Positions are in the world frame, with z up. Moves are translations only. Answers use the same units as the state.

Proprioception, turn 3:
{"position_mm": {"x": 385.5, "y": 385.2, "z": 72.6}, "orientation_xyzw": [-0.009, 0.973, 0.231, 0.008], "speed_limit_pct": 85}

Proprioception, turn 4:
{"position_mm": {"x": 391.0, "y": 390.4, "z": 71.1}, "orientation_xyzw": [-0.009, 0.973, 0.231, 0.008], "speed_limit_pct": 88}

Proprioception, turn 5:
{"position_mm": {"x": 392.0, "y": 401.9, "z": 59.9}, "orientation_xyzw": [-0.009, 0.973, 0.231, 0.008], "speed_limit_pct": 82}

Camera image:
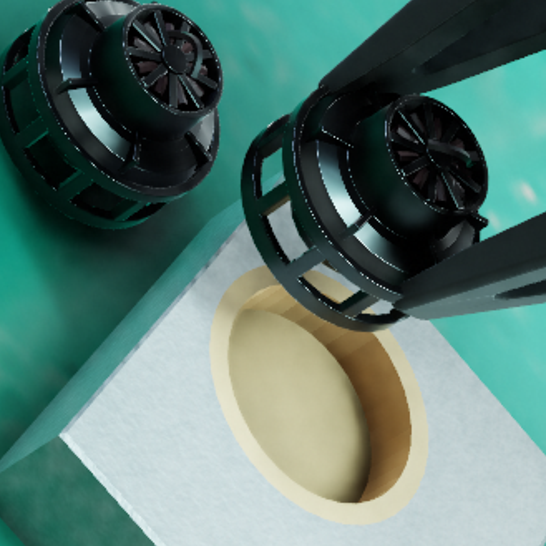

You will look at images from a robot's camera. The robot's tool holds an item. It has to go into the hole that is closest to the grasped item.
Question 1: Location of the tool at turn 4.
{"x": 391.0, "y": 390.4, "z": 71.1}
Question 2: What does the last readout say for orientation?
[-0.009, 0.973, 0.231, 0.008]
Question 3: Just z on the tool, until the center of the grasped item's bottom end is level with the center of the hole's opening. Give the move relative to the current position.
{"x": 0.0, "y": 0.0, "z": -17.1}
